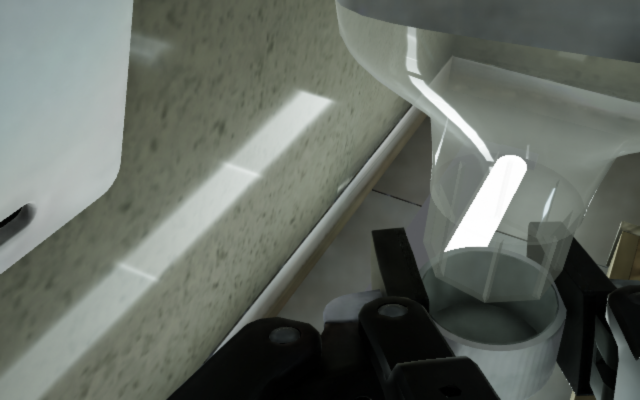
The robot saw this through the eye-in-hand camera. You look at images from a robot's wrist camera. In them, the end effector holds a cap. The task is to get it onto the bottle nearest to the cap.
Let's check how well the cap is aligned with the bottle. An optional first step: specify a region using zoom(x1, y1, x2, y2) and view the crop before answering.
zoom(350, 110, 630, 390)
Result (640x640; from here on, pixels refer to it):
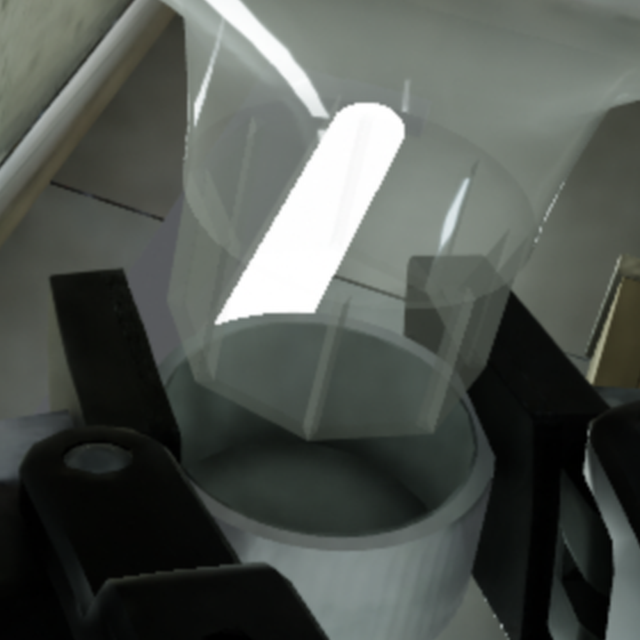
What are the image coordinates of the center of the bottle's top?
(322, 332)
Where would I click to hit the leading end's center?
(315, 421)
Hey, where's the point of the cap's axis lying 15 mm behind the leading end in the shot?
(299, 541)
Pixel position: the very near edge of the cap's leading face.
(285, 545)
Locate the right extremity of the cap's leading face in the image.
(497, 458)
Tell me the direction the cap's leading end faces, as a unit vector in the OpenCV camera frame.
[-0.03, -0.81, -0.59]
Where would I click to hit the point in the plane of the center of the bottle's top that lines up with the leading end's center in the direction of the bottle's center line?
(347, 295)
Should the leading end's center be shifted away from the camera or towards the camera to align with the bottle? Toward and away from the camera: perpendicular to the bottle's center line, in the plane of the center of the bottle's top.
Towards
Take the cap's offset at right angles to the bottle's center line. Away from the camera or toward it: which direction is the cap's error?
Away from the camera.
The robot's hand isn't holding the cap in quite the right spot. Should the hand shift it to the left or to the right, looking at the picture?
It should shift it to the left.
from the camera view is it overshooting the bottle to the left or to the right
to the right
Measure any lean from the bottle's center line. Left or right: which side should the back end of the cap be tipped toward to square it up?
Left
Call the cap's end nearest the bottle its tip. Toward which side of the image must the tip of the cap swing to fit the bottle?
Right
